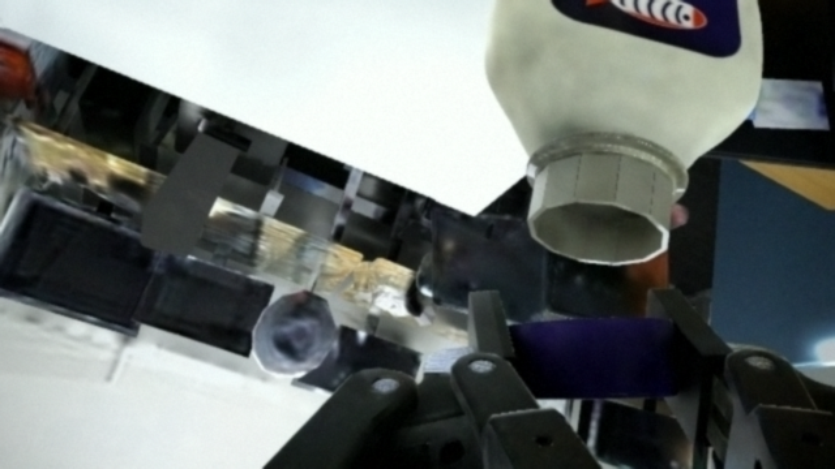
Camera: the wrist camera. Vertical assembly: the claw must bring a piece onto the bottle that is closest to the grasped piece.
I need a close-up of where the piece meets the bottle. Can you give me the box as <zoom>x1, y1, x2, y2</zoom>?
<zoom>380, 80, 720, 420</zoom>
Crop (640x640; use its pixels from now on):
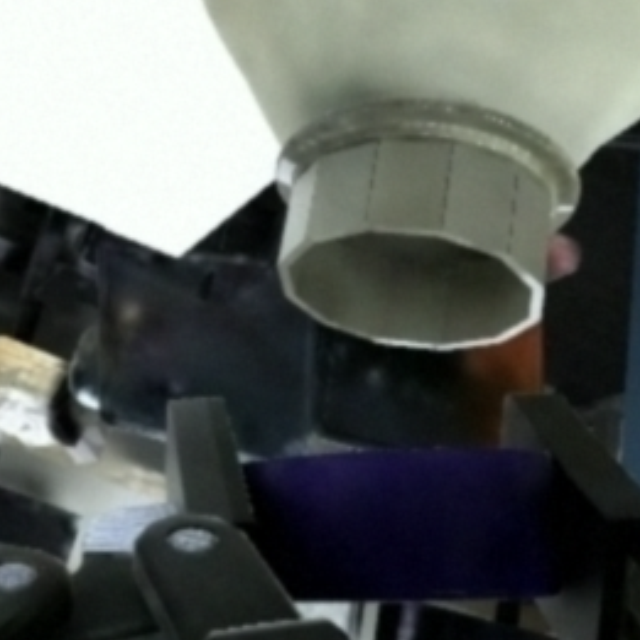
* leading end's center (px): [379, 461]
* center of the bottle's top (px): [407, 292]
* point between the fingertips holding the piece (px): [357, 458]
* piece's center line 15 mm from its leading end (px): [387, 582]
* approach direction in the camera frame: [0.24, -0.88, 0.40]
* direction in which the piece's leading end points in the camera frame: [-0.01, -0.97, 0.23]
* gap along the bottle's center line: 24.4 mm
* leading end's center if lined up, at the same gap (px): [382, 462]
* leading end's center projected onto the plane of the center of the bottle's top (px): [404, 292]
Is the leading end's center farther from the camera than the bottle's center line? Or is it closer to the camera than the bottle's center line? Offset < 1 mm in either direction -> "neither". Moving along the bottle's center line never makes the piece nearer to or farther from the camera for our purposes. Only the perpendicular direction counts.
neither
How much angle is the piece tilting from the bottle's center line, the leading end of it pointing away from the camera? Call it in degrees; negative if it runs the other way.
-14
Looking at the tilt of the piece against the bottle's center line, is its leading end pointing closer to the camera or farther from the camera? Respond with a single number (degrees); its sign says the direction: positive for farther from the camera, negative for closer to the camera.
-14
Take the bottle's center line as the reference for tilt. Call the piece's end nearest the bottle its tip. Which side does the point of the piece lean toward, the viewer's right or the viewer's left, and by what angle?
The viewer's left, 12°
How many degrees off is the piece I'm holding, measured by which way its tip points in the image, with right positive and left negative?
-12°
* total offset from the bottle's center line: 0.5 mm
